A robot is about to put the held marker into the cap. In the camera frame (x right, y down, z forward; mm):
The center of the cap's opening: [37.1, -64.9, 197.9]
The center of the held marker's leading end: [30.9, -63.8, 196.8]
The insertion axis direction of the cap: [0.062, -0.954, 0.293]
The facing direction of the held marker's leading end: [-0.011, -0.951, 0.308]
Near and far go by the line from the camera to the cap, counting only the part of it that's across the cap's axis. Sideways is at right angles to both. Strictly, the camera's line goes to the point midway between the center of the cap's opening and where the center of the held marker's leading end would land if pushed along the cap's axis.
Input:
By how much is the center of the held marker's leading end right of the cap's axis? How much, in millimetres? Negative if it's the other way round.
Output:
-5.9

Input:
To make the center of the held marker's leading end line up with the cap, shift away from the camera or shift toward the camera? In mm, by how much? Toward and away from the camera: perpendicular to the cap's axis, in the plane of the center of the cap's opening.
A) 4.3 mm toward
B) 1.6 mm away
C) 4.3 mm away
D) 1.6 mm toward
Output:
B

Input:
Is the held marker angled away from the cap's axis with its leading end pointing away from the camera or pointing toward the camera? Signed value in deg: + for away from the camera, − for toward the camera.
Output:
0

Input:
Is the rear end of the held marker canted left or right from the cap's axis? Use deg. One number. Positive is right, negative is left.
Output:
+4
